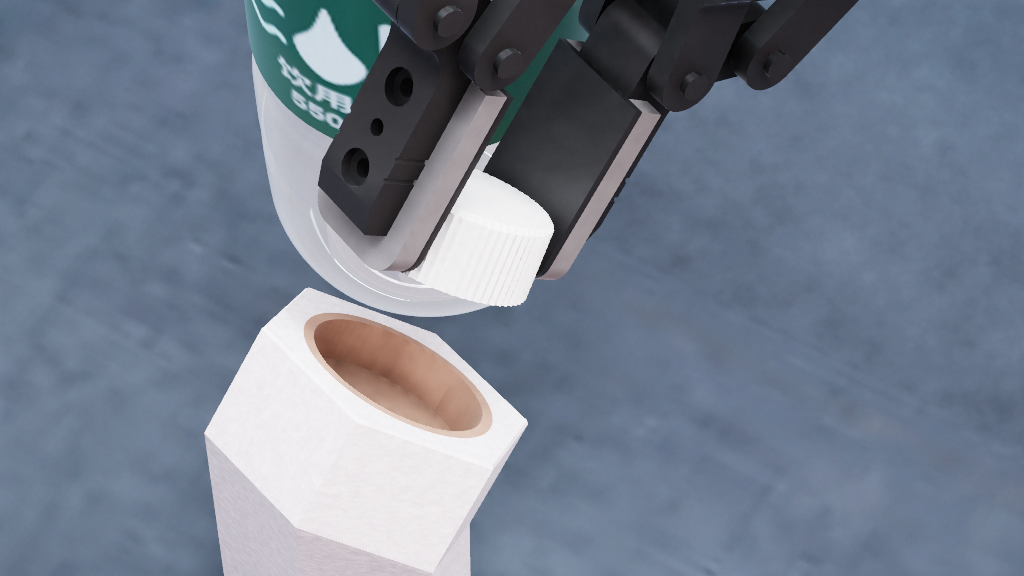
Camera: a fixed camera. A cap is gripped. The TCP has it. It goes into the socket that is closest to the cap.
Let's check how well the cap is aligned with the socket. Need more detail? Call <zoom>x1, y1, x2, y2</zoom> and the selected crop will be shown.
<zoom>220, 120, 670, 570</zoom>
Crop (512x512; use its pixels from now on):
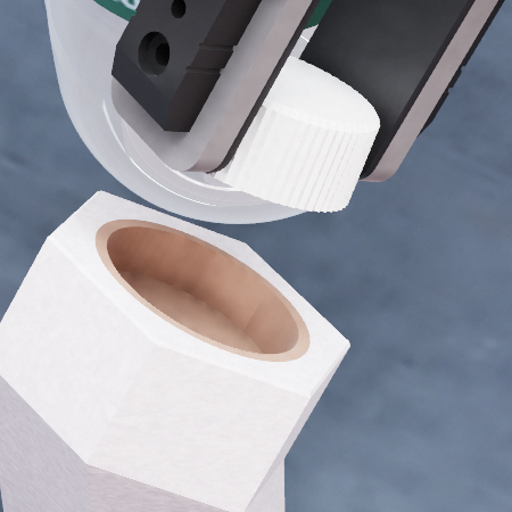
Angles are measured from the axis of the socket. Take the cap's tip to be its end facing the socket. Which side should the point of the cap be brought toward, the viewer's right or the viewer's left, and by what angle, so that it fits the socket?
The viewer's left, 6°
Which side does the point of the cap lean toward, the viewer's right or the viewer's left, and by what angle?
The viewer's right, 6°
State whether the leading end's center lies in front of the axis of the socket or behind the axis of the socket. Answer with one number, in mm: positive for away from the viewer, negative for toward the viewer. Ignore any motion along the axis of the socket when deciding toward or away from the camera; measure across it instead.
-4.6
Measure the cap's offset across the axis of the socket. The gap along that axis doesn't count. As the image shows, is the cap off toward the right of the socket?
No
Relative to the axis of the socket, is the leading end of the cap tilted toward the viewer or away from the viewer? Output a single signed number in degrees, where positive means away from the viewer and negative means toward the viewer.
-4
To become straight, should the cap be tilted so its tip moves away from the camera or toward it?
It should be tilted so its tip moves away from the camera.
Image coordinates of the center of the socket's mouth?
(203, 289)
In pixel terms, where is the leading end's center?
(252, 163)
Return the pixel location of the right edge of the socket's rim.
(297, 342)
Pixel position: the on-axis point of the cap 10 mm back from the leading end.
(277, 104)
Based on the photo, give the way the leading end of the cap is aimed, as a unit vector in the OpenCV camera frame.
[-0.38, 0.88, 0.28]
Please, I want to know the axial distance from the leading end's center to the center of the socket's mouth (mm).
23.4 mm
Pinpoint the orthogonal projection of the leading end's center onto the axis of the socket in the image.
(274, 164)
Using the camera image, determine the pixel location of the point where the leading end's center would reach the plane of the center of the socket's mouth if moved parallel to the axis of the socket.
(181, 290)
